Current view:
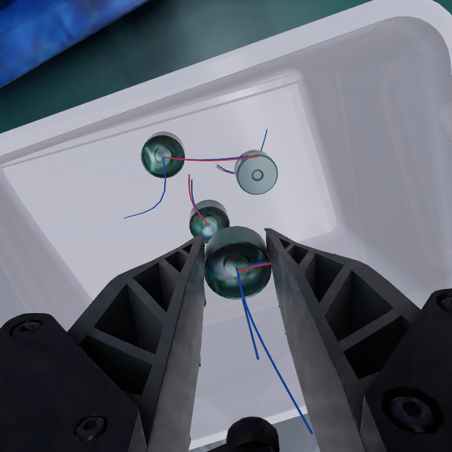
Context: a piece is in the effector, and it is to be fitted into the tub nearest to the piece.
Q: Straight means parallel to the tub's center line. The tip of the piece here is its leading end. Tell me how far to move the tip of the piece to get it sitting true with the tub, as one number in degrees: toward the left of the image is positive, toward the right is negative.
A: 4°

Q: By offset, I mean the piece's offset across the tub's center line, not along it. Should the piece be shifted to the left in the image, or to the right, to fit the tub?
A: It should be shifted to the left.

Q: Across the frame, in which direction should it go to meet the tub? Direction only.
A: left

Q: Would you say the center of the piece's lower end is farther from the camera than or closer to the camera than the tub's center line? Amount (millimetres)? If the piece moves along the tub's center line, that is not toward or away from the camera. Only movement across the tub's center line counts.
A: 9.0 mm closer

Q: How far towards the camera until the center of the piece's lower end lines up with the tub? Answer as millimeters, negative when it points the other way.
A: -9.0
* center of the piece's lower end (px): (236, 253)
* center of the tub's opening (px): (188, 282)
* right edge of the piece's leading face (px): (267, 250)
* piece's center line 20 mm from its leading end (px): (239, 288)
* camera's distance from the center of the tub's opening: 13.3 cm
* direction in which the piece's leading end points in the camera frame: [-0.02, -0.41, 0.91]
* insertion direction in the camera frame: [-0.08, -0.38, 0.92]
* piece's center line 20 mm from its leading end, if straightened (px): (244, 286)
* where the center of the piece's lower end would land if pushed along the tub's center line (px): (235, 251)
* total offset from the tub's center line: 18.4 mm
